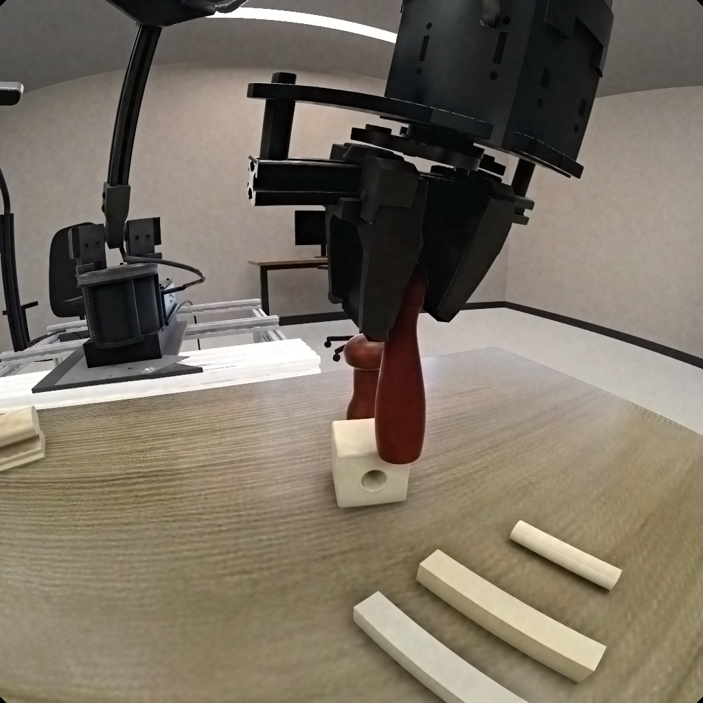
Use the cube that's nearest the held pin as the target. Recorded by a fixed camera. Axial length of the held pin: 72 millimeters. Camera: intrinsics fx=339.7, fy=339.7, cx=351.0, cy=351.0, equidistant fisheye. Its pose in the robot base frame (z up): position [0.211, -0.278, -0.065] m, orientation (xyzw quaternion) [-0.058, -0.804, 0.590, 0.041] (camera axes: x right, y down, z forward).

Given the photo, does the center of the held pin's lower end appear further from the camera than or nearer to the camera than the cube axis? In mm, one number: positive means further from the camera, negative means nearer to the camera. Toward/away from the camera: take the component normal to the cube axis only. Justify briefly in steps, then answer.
Lower end at [399, 453], cube at [369, 433]
Gap along the axis ≈ 1.2 mm
Pushed straight on, it lands at [399, 455]
Its miss has a component of 21.0 px nearer to the camera
Scale that way ≈ 1.33 px/mm
Offset = 21.0 / 1.33 = 15.8 mm
Answer: -15.8
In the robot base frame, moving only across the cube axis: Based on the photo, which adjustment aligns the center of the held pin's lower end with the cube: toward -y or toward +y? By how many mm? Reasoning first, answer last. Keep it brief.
Move to the right ≈ -12.6 mm, along [-0.97, 0.25, 0.00]
Move further from the camera ≈ 15.8 mm, along [-0.25, -0.97, 0.00]
y: -12.6 × 0.25 + 15.8 × -0.97 = -18.5 mm
Answer: 18.5 mm -y
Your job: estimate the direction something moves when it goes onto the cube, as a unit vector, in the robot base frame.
[0.00, 0.00, -1.00]
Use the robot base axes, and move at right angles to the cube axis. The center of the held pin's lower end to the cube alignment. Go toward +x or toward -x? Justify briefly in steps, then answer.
Move to the right ≈ -12.6 mm, along [-0.97, 0.25, 0.00]
Move further from the camera ≈ 15.8 mm, along [-0.25, -0.97, 0.00]
x: -12.6 × -0.97 + 15.8 × -0.25 = 8.3 mm
Answer: +x
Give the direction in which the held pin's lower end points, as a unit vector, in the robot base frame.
[-0.03, 0.04, -1.00]
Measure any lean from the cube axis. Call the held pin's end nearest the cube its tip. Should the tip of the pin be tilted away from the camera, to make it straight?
Yes
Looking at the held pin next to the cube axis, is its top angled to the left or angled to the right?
left
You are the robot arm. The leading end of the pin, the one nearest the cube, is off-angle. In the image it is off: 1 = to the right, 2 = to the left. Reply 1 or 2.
1
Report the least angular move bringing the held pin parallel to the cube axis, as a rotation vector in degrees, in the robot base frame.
[-2, -2, 0]
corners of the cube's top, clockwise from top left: [331, 420], [394, 415], [412, 448], [337, 455]
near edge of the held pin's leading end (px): [399, 465]
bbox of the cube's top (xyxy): [331, 415, 412, 455]
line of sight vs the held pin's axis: 57 degrees
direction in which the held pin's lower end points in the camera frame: [0.04, 0.96, 0.27]
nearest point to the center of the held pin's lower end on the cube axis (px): [369, 431]
